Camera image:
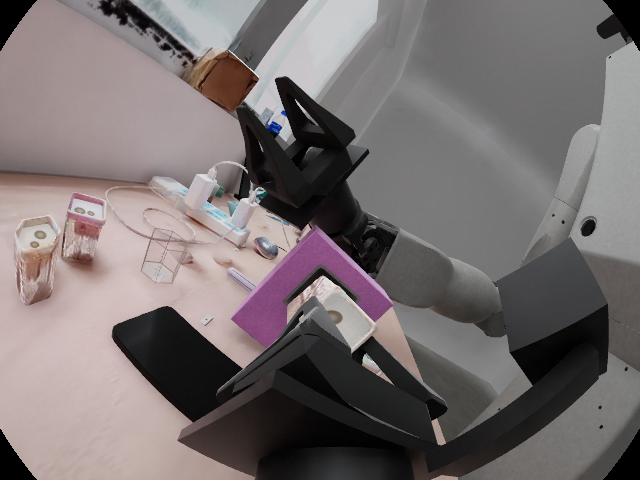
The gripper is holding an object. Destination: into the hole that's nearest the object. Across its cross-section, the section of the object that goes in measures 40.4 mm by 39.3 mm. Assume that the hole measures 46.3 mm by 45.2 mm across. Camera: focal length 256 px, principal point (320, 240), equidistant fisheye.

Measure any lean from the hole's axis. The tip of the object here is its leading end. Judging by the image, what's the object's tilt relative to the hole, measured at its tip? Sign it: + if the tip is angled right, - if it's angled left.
-10°

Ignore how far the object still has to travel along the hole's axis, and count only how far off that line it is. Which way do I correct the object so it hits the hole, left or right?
right

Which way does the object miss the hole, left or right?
left

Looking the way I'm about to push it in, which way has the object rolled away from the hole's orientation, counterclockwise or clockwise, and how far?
Clockwise, 6°.

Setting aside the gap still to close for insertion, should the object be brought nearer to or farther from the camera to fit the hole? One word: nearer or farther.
farther

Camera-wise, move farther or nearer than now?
Farther

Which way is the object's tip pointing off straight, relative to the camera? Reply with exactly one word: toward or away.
away

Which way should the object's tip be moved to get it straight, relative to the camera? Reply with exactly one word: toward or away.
toward

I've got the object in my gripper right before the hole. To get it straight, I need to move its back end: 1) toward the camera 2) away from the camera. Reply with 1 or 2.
2
